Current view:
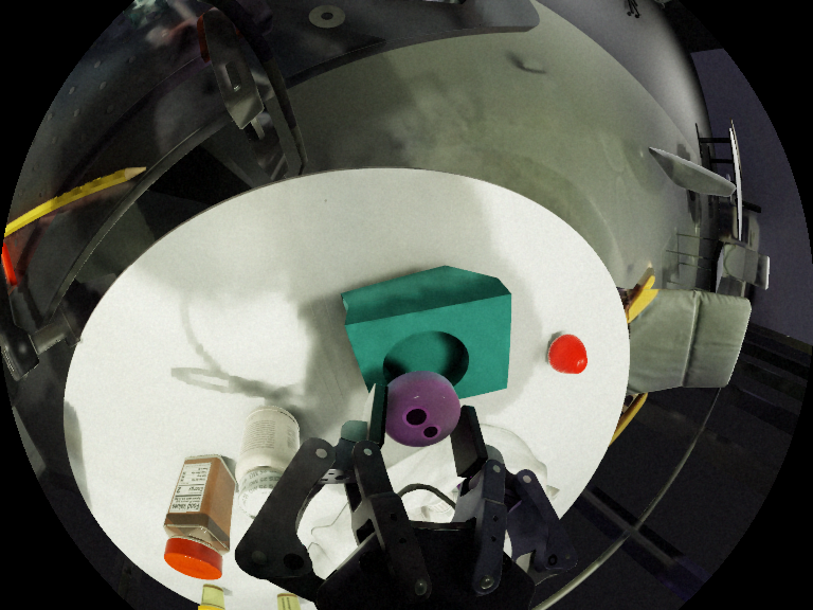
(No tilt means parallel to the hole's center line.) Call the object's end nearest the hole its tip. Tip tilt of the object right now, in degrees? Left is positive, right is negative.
+4°
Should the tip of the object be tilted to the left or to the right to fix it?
The tip should be tilted to the right.
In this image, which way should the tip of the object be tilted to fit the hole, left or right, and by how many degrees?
Right, 4 degrees
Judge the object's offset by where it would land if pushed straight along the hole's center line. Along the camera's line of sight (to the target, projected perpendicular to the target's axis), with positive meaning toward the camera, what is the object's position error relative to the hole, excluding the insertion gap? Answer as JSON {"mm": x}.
{"mm": -15.1}
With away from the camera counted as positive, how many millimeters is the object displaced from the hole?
15.1 mm
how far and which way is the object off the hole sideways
8.5 mm left
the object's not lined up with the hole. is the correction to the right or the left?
to the right
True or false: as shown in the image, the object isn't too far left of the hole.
False
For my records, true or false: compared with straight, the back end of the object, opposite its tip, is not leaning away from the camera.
True
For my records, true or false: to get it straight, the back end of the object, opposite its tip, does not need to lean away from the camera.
False
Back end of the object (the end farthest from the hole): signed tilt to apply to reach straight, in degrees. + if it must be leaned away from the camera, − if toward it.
14°
